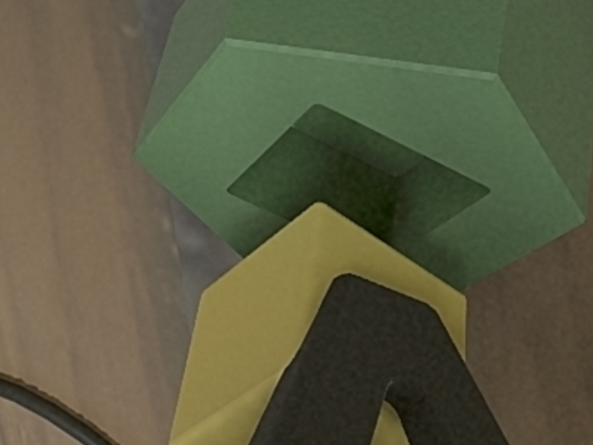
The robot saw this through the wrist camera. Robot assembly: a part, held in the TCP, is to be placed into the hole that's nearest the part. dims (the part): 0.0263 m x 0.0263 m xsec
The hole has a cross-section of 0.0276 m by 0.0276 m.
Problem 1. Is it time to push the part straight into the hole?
No. Tilt the part's back end 3 degrees left and 12 degrees away from the camera, pivoting on its leading end. Twist it 8 degrees counterclockwise, as seen from its back end. Move the part 4 mm toward the camera. Then push it straight in.

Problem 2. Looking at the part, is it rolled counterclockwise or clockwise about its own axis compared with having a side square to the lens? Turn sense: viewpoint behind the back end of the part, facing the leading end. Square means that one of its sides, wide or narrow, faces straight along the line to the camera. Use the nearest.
clockwise

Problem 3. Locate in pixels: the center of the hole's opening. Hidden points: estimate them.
x=353, y=190

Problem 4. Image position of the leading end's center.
x=332, y=293

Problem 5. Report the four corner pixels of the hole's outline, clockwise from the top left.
x=224, y=191, x=316, y=101, x=494, y=190, x=382, y=262

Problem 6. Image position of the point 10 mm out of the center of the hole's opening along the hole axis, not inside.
x=341, y=252

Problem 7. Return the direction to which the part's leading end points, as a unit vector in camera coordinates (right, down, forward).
[0.12, -0.78, 0.61]

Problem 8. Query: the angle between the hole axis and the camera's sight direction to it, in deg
57 degrees

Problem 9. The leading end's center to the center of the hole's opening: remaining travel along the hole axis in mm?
14 mm

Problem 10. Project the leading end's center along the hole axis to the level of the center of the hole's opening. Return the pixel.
x=349, y=206

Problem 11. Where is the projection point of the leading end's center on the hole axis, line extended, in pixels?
x=335, y=279
